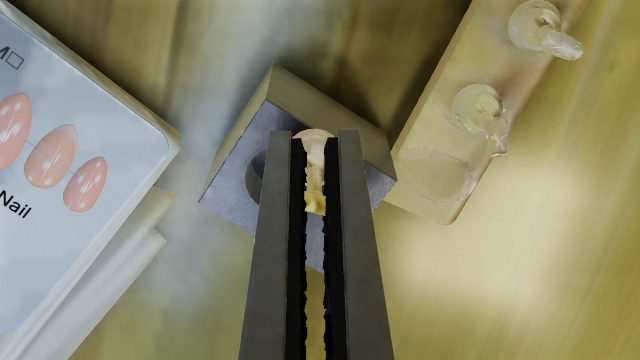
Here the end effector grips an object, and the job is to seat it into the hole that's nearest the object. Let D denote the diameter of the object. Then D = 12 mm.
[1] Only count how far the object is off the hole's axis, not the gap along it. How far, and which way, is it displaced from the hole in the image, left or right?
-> 6.7 mm right
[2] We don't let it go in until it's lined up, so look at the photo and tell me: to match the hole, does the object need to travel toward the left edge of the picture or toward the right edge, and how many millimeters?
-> Toward the left edge, 6.7 mm
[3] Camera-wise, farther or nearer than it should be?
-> Nearer
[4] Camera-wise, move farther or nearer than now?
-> Farther
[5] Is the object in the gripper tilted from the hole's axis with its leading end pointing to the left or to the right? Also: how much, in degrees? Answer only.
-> 1 deg left
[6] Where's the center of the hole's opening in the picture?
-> (280, 180)
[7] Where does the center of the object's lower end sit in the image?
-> (314, 154)
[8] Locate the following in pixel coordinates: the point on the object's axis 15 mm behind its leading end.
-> (314, 188)
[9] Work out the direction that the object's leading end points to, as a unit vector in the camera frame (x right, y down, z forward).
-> [-0.01, -0.48, 0.88]
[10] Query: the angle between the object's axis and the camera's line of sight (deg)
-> 26
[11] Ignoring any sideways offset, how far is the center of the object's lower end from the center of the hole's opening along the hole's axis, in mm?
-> 0.9 mm
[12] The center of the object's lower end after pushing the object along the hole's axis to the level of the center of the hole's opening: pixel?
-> (314, 152)
